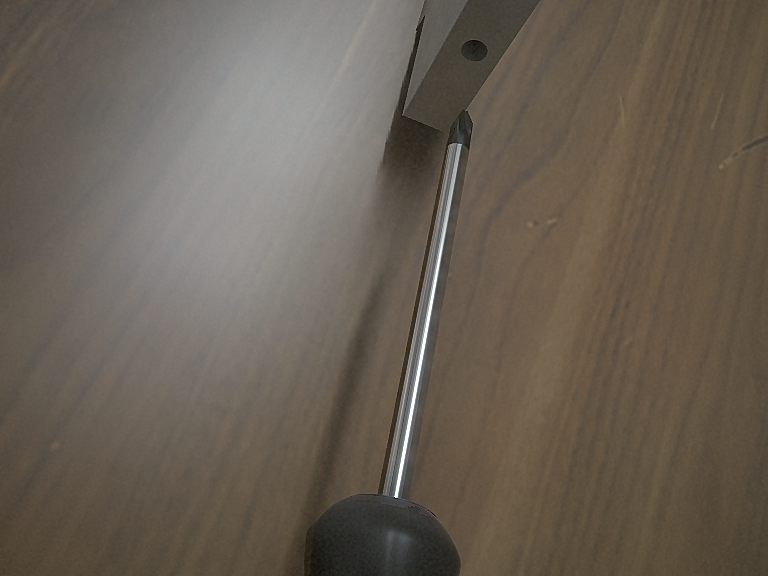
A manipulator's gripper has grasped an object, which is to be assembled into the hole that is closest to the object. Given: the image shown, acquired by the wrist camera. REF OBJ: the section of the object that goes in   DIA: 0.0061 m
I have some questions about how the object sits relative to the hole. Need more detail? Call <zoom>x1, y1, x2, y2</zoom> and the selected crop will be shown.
<zoom>340, 0, 560, 220</zoom>
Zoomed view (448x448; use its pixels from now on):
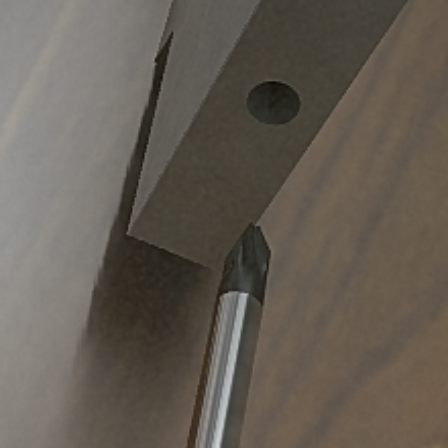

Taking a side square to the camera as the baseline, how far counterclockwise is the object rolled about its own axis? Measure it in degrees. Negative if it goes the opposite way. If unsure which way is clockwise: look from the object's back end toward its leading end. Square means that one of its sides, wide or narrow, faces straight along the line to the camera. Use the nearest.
-18

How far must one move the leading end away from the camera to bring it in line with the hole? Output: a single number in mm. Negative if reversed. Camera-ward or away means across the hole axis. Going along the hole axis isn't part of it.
2

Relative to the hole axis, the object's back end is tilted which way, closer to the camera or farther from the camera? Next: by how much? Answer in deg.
0 degrees

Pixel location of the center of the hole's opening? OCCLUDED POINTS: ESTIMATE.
(273, 103)

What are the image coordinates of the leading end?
(253, 227)

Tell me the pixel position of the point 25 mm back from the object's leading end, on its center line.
(225, 377)

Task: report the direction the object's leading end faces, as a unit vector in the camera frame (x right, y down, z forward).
[0.19, -0.84, 0.51]

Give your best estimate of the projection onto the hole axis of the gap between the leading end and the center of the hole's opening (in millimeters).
26 mm

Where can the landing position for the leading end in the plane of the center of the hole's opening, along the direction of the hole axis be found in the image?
(276, 89)
